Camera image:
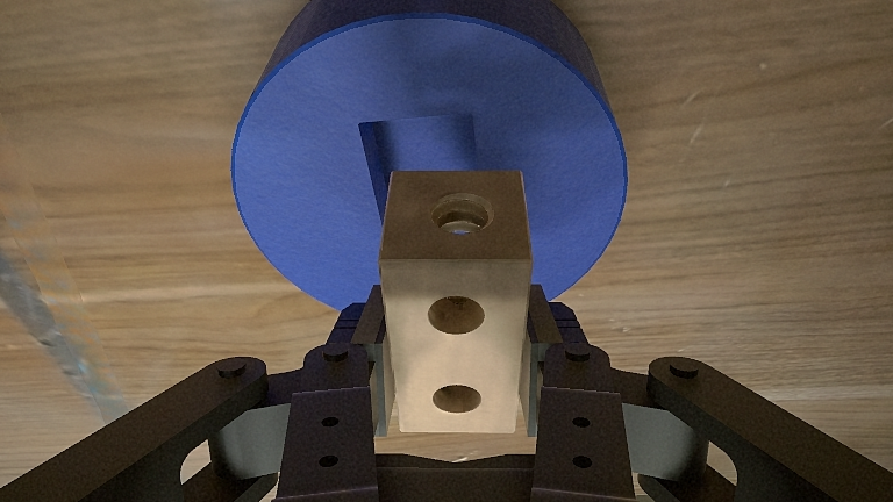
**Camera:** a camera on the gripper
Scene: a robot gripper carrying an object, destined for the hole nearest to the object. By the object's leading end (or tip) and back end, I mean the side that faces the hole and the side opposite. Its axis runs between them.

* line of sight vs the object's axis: 44°
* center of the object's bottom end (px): (457, 266)
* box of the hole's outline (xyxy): [357, 112, 487, 281]
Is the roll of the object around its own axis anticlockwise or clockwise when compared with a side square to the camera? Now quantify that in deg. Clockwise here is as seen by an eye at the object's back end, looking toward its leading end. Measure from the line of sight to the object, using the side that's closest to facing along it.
anticlockwise, 1°
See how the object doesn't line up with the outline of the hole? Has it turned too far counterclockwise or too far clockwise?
clockwise
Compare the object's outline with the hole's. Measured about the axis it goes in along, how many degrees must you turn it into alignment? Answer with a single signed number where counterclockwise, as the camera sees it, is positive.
+5 degrees
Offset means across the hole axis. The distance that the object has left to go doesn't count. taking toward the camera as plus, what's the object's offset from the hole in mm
+10.4 mm
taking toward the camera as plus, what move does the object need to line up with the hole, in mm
-10.4 mm
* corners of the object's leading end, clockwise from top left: (390, 169), (522, 168), (508, 341), (407, 341)
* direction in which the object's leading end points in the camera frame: [0.02, -0.68, 0.74]
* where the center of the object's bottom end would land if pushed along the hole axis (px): (457, 181)
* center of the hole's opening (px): (429, 207)
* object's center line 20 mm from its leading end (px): (456, 325)
